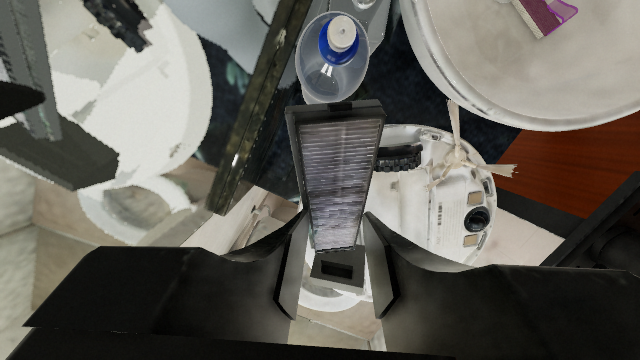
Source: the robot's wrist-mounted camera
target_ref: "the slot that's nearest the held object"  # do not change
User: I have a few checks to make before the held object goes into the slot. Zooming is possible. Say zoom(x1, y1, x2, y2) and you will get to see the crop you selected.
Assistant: zoom(210, 100, 460, 350)
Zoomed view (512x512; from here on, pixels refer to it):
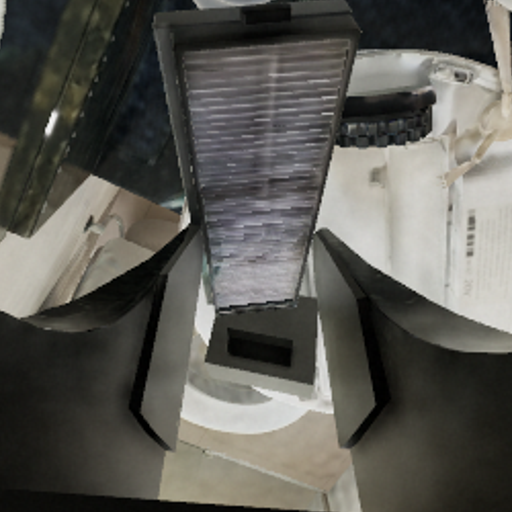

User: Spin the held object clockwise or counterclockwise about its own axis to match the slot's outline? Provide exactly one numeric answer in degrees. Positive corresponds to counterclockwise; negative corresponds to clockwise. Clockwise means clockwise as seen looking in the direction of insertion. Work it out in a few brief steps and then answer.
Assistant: Across its leading end, its midline runs from (206, 305) to (293, 295)
Matched to the slot, that would run from (207, 292) to (293, 309)
So it's rolled about 18° counterclockwise
Answer: -18

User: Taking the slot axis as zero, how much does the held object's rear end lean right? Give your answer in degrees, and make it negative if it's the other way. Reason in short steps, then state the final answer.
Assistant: Leading end at (250, 300)
50 mm back along its center line: (250, 250)
If it were straight, that would be at (243, 249)
The difference has a component of 7.2 px right
At about 2.44 px/mm, that's 7.2 / 2.44 = 3.0 mm
Its rear end leans asin(3.0 / 50) = 3° that way, so its leading end points left
Answer: +3

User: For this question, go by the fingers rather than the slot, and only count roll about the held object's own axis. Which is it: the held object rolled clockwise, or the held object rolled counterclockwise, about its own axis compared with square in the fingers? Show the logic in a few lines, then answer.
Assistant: Across its leading end, its midline runs from (206, 305) to (293, 295)
Square in the fingers, that would run from (206, 298) to (294, 302)
So it's rolled about 9° counterclockwise
Answer: counterclockwise

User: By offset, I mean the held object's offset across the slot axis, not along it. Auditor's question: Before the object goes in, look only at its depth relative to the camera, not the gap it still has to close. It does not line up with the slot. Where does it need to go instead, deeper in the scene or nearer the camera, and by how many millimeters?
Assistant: Deeper in the scene, 10.0 mm

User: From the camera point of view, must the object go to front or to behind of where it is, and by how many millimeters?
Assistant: To behind, 10.0 mm

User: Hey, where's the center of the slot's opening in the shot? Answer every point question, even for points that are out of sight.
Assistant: (257, 346)

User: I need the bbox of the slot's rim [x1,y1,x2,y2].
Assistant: [224, 328, 292, 366]

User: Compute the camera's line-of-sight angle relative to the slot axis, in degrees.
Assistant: 17

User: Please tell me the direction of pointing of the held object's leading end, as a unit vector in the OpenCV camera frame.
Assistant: [0.04, 0.67, 0.74]

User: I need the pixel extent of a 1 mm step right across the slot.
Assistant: 1.4

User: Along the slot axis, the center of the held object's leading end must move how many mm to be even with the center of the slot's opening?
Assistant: Hard to tell from this far: probably 92 to 124 mm. A closer look would help.

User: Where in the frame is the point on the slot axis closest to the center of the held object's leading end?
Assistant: (249, 281)

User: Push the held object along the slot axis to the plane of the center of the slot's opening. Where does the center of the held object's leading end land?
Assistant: (257, 361)
